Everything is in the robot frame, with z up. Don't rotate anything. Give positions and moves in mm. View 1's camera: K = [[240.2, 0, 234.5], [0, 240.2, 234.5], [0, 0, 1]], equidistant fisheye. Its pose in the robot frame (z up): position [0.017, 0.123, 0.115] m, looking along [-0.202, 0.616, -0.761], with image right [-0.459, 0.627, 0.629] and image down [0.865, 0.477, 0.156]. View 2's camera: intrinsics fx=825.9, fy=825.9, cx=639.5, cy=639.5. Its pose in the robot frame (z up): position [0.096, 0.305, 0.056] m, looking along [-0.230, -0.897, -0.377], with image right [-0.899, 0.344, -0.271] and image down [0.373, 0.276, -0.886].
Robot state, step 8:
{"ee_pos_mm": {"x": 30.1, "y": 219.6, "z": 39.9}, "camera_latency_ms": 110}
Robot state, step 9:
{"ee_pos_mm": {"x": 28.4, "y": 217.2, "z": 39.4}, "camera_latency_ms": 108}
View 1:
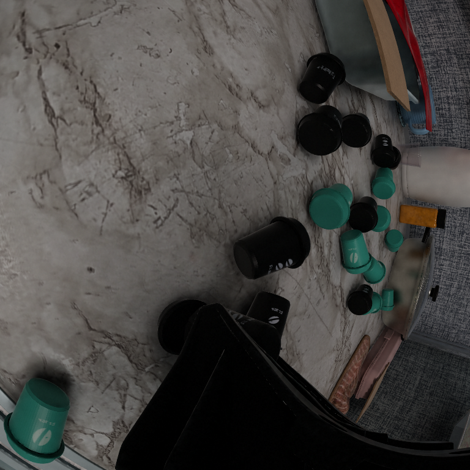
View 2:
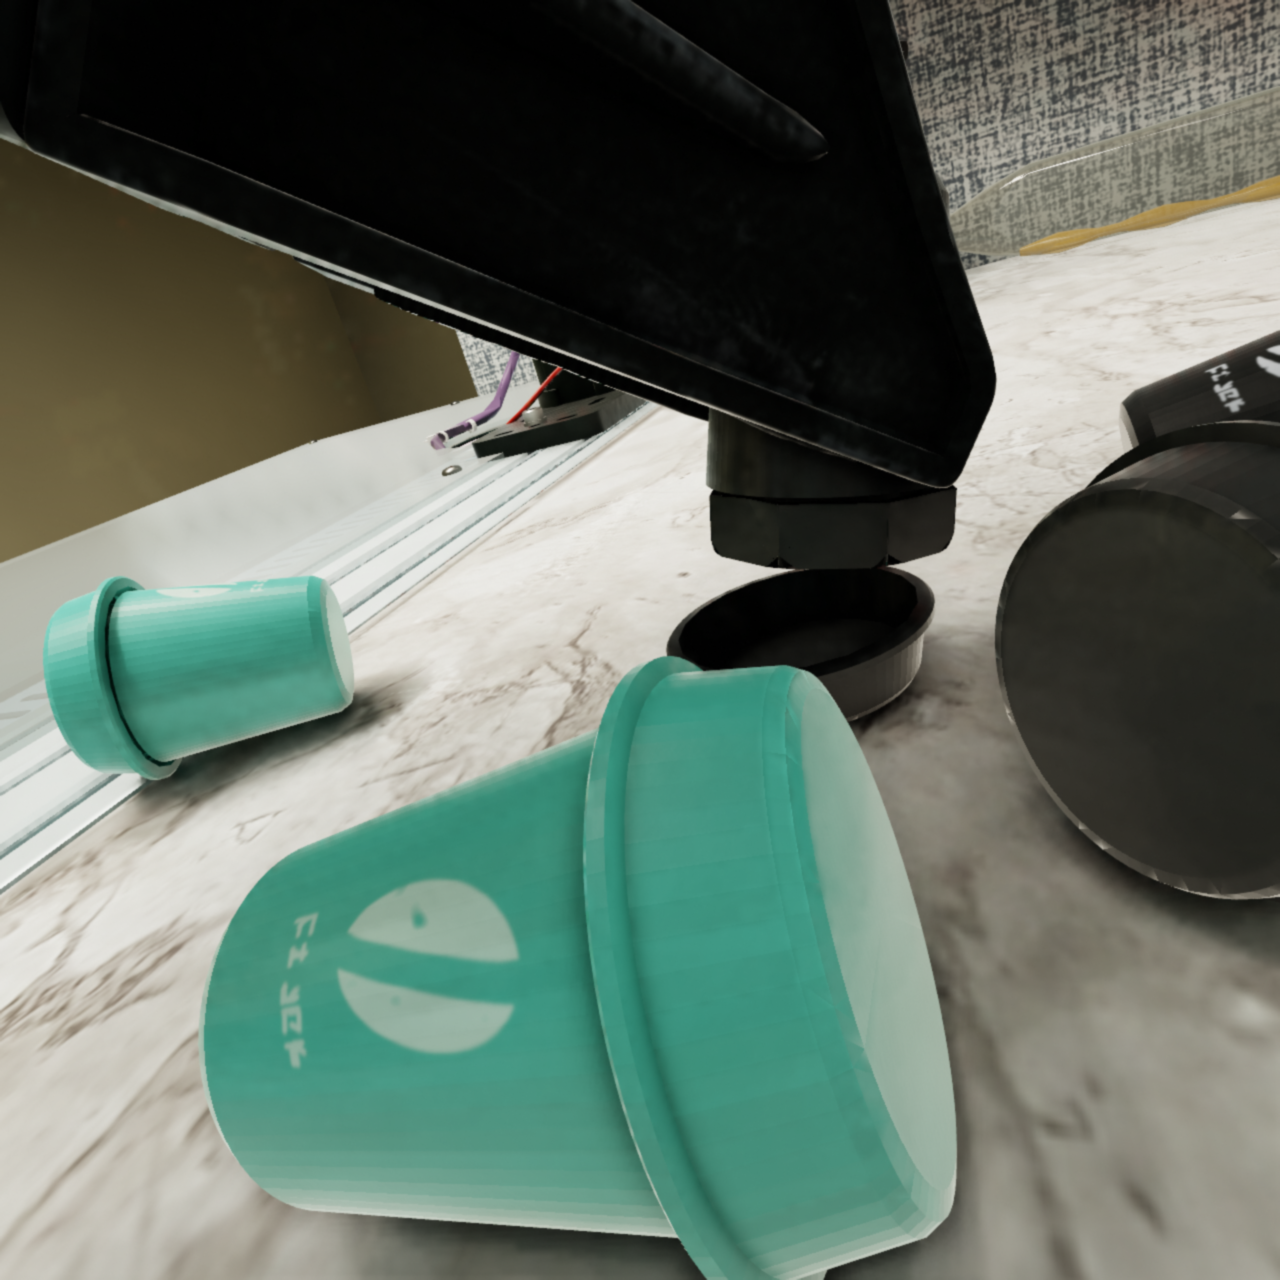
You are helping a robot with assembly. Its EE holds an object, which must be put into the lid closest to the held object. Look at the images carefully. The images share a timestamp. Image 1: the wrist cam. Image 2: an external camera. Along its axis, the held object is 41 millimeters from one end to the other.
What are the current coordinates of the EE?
{"x": 28.4, "y": 217.2, "z": 39.4}
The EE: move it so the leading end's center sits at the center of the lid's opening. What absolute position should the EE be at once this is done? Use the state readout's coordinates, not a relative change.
{"x": 33.4, "y": 213.2, "z": 29.7}
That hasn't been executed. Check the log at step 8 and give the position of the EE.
{"x": 30.1, "y": 219.6, "z": 39.9}
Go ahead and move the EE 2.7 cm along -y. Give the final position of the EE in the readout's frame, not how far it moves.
{"x": 28.4, "y": 190.2, "z": 39.4}
